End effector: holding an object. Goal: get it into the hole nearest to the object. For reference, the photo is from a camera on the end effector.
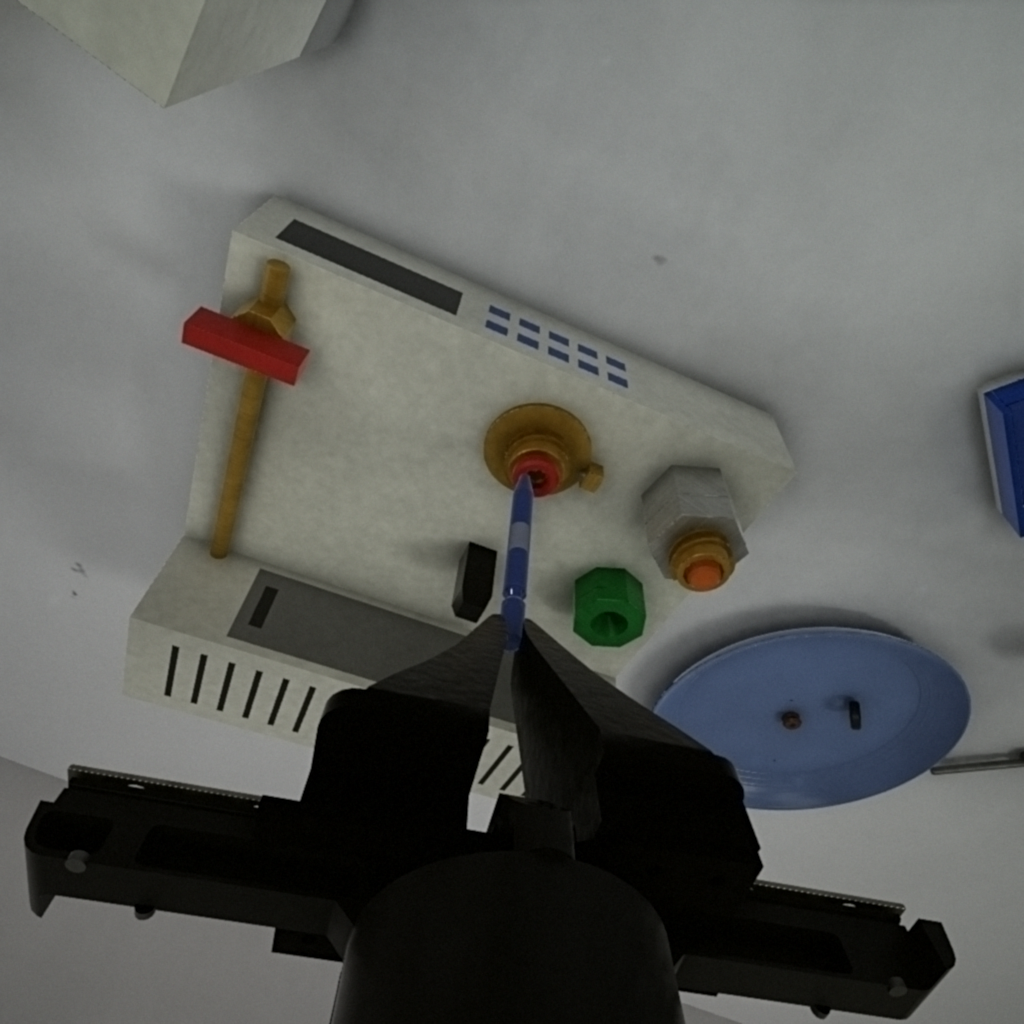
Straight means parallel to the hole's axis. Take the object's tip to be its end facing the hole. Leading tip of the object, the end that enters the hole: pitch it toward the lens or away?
Away
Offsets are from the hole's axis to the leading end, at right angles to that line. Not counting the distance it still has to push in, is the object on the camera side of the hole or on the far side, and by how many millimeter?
On the camera side, 3.4 mm.
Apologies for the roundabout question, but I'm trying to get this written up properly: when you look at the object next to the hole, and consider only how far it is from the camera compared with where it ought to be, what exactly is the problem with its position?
It's too close to the camera
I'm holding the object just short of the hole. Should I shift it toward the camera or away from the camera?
I should shift it away from the camera.
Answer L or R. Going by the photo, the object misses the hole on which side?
L
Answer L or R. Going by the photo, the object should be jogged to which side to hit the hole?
R
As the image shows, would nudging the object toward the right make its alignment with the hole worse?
No
